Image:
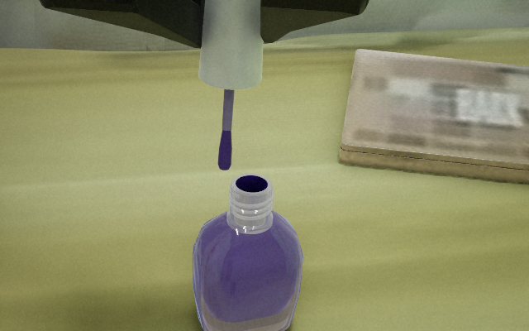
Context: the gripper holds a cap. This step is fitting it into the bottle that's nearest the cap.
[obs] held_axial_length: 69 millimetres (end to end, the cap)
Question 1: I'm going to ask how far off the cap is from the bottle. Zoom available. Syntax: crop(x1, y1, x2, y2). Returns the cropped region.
crop(150, 50, 290, 190)
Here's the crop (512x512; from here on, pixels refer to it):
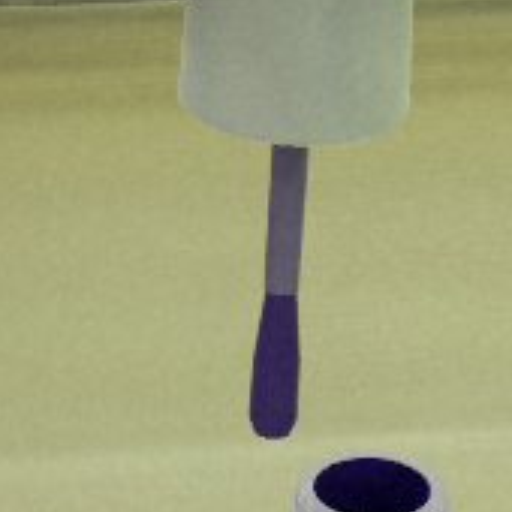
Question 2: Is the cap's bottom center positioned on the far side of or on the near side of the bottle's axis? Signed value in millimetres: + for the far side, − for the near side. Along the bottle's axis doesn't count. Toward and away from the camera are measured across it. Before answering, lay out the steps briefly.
Bottom at (272, 431), bottle at (372, 487)
Gap along the axis ≈ 2.6 mm
Pushed straight in, it lands at (271, 459)
Its miss has a component of 23.2 px to the far side
Scale that way ≈ 6.8 px/mm
Offset = 23.2 / 6.8 = 3.4 mm
Answer: 3.4
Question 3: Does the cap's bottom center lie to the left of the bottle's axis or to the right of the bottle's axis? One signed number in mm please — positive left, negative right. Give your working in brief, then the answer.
Bottom at (272, 431), bottle at (372, 487)
Gap along the axis ≈ 2.6 mm
Pushed straight in, it lands at (271, 459)
Its miss has a component of 102.2 px left
Scale that way ≈ 12.65 px/mm
Offset = 102.2 / 12.65 = 8.1 mm
Answer: 8.1
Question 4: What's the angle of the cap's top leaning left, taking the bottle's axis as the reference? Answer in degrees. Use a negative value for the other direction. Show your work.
Bottom at (272, 431)
30 mm back along its center line: (295, 74)
If it were straight, that would be at (283, 87)
The difference has a component of 10.8 px right
At about 13.47 px/mm, that's 10.8 / 13.47 = 0.8 mm
Its top leans asin(0.8 / 30) = 2° that way, so its bottom points left
Answer: -2
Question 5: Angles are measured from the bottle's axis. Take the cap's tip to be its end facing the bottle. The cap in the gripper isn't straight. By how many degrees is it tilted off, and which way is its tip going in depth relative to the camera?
5°, tip toward the camera
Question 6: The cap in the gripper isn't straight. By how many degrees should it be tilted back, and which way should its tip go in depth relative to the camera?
5°, tip away from the camera
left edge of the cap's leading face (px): (246, 430)
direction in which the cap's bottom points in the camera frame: [-0.08, 0.89, 0.45]
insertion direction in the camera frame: [-0.05, 0.85, 0.52]
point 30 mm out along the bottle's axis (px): (390, 144)
